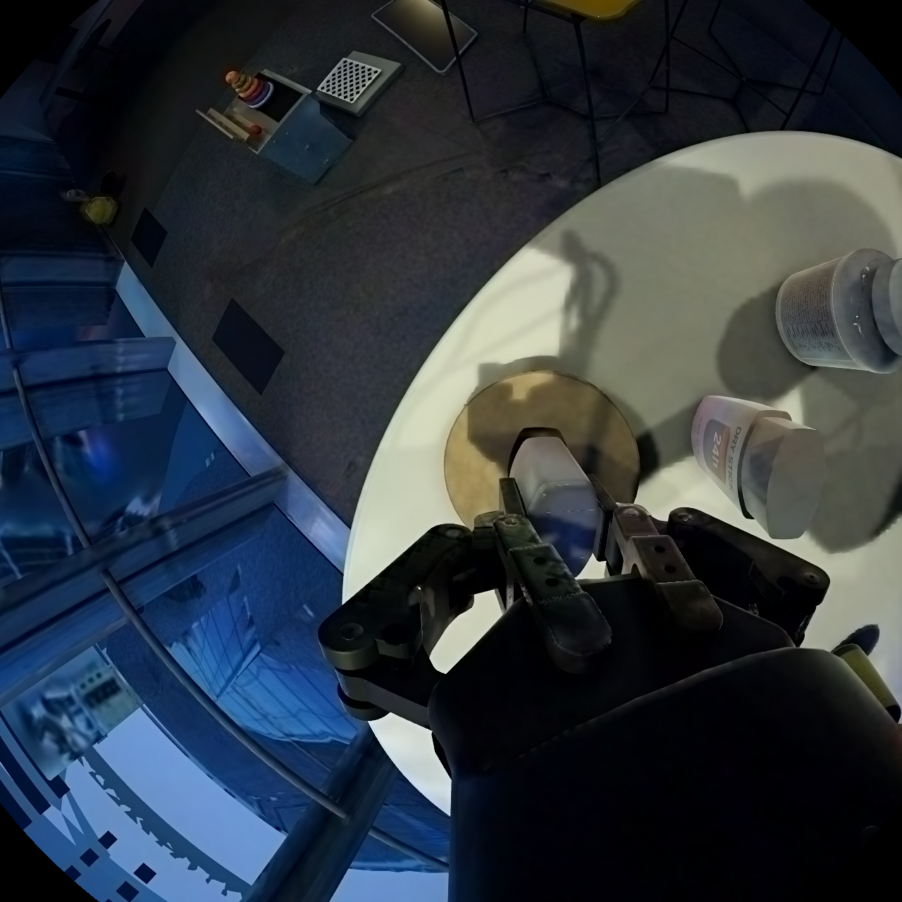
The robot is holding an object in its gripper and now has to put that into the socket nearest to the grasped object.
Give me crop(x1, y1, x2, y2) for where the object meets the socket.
crop(490, 410, 670, 590)
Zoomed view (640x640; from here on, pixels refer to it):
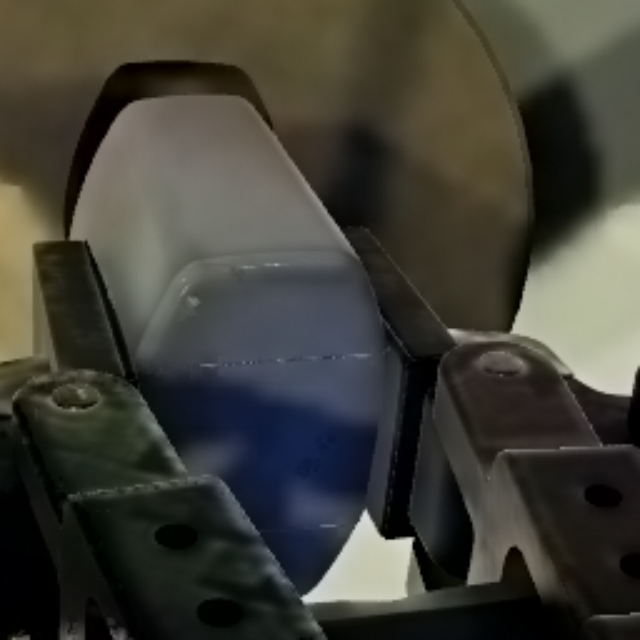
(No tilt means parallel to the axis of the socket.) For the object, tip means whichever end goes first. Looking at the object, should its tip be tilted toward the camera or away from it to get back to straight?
away
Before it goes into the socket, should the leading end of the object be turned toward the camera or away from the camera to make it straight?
away
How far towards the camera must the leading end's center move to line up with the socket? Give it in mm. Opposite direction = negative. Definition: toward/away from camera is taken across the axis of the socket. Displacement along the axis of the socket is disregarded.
-3.3
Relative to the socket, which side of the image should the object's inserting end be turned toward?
Right
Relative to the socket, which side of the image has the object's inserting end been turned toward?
Left
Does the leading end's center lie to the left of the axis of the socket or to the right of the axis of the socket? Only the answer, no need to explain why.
Right
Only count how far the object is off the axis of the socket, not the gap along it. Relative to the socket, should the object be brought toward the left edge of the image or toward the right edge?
It should be brought toward the left edge.
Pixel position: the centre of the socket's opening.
(177, 228)
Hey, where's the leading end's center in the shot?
(179, 258)
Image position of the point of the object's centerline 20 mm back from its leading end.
(211, 342)
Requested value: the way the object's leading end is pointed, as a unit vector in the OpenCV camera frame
[0.01, -0.41, 0.91]
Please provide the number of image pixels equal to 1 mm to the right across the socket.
6.9
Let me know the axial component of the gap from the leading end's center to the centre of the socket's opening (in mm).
22.8
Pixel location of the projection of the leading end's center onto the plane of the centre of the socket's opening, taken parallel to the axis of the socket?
(193, 210)
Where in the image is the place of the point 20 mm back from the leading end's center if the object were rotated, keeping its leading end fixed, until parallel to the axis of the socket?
(162, 311)
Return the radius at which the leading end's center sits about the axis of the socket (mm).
3.6
